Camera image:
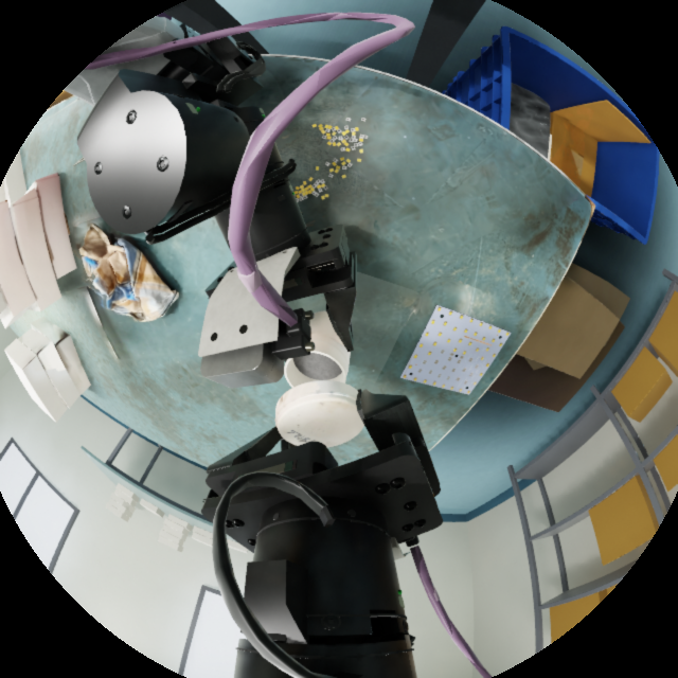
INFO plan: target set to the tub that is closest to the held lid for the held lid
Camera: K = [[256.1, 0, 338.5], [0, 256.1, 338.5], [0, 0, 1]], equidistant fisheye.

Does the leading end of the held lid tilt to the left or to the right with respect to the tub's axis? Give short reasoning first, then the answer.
Leading end at (320, 409)
10 mm back along its center line: (321, 421)
If it were straight, that would be at (317, 420)
The difference has a component of 3.9 px to the right
At about 1.46 px/mm, that's 3.9 / 1.46 = 2.7 mm
Its rear end leans asin(2.7 / 10) = 16° that way, so its leading end points to the left
So: Left

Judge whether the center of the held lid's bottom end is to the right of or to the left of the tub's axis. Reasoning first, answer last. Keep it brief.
Leading end at (320, 409), tub at (314, 376)
Gap along the axis ≈ 39.4 mm
Pushed straight on, it lands at (327, 373)
Its miss has a component of 12.5 px to the right
Scale that way ≈ 1.2 px/mm
Offset = 12.5 / 1.2 = 10.4 mm
So: Right

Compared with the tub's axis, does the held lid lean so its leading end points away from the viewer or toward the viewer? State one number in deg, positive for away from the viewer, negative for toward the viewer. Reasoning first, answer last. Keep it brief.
Leading end at (320, 409)
10 mm back along its center line: (321, 421)
If it were straight, that would be at (317, 420)
The difference has a component of 0.1 px away from the viewer
At about 0.87 px/mm, that's 0.1 / 0.87 = 0.1 mm
Its rear end leans asin(0.1 / 10) = 1° that way, so its leading end points toward the viewer
So: -1

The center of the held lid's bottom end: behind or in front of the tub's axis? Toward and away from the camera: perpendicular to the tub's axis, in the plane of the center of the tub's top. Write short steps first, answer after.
Leading end at (320, 409), tub at (314, 376)
Gap along the axis ≈ 39.4 mm
Pushed straight on, it lands at (327, 373)
Its miss has a component of 5.8 px toward the viewer
Scale that way ≈ 0.88 px/mm
Offset = 5.8 / 0.88 = 6.6 mm
So: In front
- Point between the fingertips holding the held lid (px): (325, 412)
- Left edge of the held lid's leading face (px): (275, 407)
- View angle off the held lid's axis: 53°
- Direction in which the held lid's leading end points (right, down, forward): [-0.15, -0.60, 0.79]
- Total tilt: 16°
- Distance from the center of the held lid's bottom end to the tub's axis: 12.3 mm
